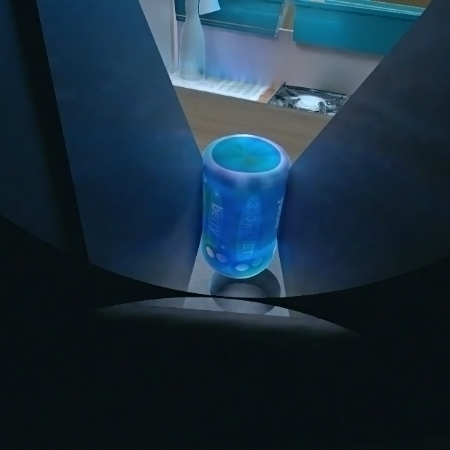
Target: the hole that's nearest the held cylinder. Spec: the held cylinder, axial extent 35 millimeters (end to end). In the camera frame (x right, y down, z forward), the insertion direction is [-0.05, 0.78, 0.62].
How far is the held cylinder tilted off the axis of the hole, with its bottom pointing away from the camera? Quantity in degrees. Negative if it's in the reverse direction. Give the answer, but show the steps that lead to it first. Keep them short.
If it were straight, the held cylinder would be seen about 48° from end-on
It's seen about 42° from end-on
Its back end leans 48 - 42 = 6° towards the camera, so its bottom points away from the camera
=> 6
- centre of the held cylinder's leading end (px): (237, 253)
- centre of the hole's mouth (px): (245, 287)
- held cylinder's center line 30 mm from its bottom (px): (246, 171)
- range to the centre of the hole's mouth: 12.8 cm
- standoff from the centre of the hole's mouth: 14.1 mm
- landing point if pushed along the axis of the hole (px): (234, 285)
